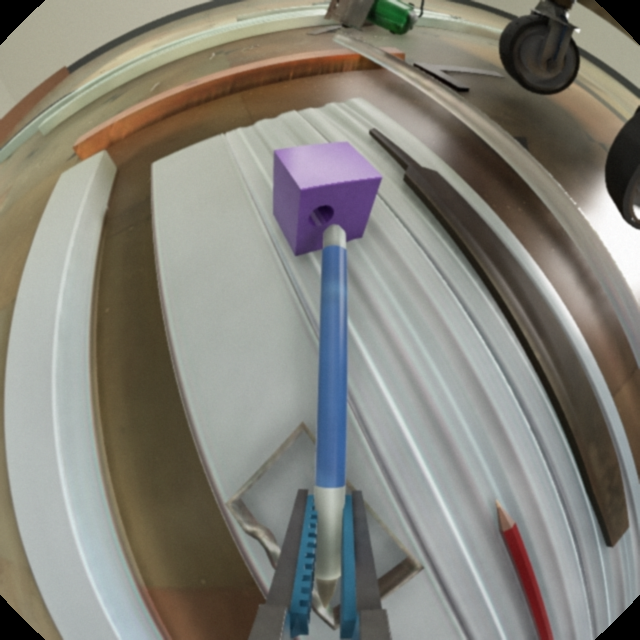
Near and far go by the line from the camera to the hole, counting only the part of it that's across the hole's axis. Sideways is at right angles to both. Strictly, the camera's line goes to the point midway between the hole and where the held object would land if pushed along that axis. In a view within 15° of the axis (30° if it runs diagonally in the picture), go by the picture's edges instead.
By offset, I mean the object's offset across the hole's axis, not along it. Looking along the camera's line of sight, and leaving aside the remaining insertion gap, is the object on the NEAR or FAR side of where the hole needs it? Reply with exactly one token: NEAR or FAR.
NEAR

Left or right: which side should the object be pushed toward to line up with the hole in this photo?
left

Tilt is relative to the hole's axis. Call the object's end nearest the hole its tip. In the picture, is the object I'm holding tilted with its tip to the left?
No
